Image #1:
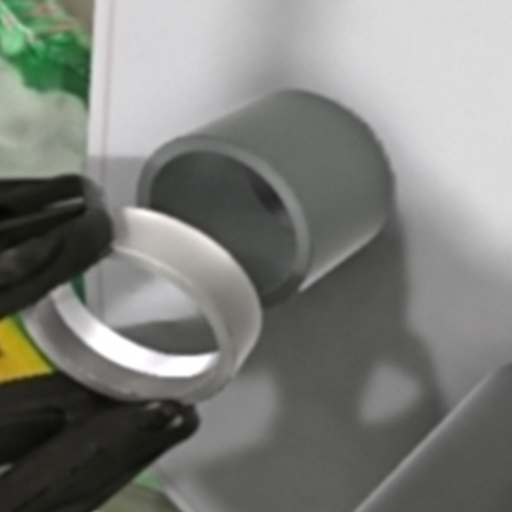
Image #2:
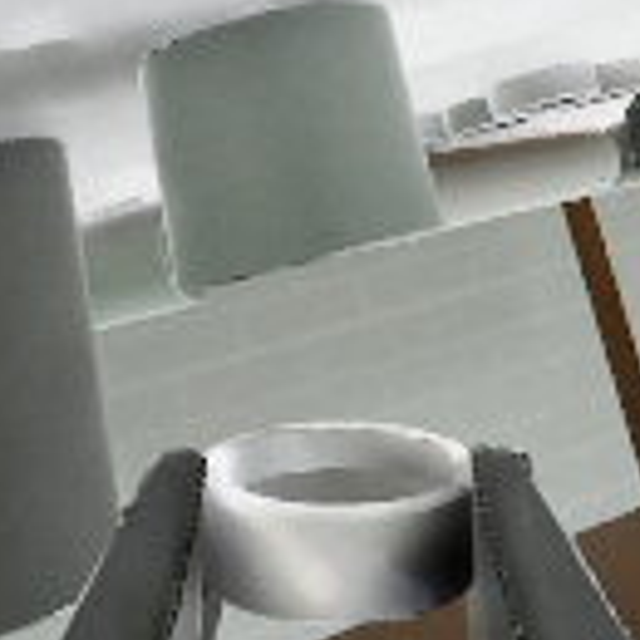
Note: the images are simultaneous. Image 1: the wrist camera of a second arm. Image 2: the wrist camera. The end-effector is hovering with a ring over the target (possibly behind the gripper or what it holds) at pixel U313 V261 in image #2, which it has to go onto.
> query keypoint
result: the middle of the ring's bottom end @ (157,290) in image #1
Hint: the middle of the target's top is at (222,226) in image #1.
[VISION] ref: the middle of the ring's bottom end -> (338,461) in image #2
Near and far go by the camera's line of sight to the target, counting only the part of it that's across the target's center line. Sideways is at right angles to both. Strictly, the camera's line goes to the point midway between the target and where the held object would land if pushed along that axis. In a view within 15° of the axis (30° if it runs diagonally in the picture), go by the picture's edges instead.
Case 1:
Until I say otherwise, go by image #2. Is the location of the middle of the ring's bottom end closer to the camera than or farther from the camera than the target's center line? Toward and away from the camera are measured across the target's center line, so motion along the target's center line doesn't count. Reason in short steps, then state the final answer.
Image #2: leading end at (338,461), target at (313,261)
Image #1: leading end at (157,290), target at (222,226)
Let g be the gap along the axis, d the offset away from image #2's camera, and s the offset to the right in image #2
s ≈ -1.5 mm
In image #2 it looks 17.3 mm out along the axis: 1.0 g - 0.01 d = 17.3
In image #1 it looks 10.9 mm out along the axis: 0.67 g - 0.63 d - 0.39 s = 10.9
Solving: g = 17.3 mm, d = 2.0 mm
Answer: Farther
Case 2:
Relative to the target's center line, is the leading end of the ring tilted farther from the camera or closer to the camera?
Closer
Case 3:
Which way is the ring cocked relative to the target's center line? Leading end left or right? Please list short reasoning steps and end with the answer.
Leading end at (338,461)
10 mm back along its center line: (338,583)
If it were straight, that would be at (364,584)
The difference has a component of 25.5 px left
At about 11.34 px/mm, that's 25.5 / 11.34 = 2.2 mm
Its rear end leans asin(2.2 / 10) = 13° that way, so its leading end points right
Answer: Right
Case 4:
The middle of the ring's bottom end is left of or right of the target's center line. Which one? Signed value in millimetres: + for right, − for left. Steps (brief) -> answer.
Leading end at (338,461), target at (313,261)
Gap along the axis ≈ 17.4 mm
Pushed straight on, it lands at (297,265)
Its miss has a component of 16.2 px left
Scale that way ≈ 10.47 px/mm
Offset = 16.2 / 10.47 = 1.5 mm
Answer: -1.5
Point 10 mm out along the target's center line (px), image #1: (175,254)
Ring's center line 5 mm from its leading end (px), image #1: (138,315)
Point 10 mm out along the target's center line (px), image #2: (337,374)
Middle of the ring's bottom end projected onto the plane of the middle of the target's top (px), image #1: (239,238)
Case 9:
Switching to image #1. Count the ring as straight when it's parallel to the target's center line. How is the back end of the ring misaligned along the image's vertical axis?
Tilted down
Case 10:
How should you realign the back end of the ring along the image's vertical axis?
Tilt it up
